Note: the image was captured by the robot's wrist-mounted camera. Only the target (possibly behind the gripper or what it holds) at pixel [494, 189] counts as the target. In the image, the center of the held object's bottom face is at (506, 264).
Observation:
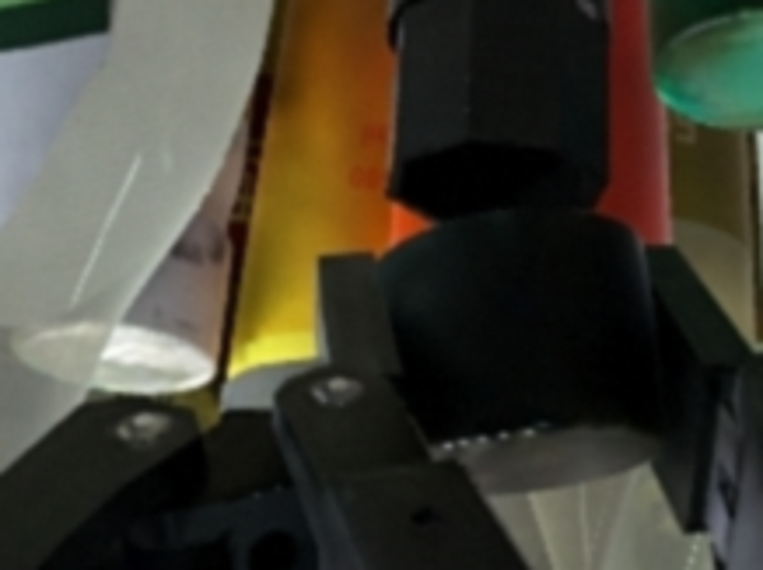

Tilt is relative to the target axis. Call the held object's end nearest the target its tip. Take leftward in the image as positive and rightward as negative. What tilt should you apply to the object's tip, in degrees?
-9°
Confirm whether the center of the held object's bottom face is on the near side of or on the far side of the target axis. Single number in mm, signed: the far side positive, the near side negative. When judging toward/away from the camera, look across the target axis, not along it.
1.5
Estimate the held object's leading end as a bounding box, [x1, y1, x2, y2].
[370, 206, 642, 313]
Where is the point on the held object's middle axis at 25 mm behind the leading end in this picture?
(529, 461)
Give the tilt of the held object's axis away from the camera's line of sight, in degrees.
69 deg
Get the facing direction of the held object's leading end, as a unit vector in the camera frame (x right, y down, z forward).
[-0.05, -0.93, 0.36]
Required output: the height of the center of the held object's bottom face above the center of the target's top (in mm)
9.6 mm
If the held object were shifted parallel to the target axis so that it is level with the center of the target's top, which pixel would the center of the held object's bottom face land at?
(509, 194)
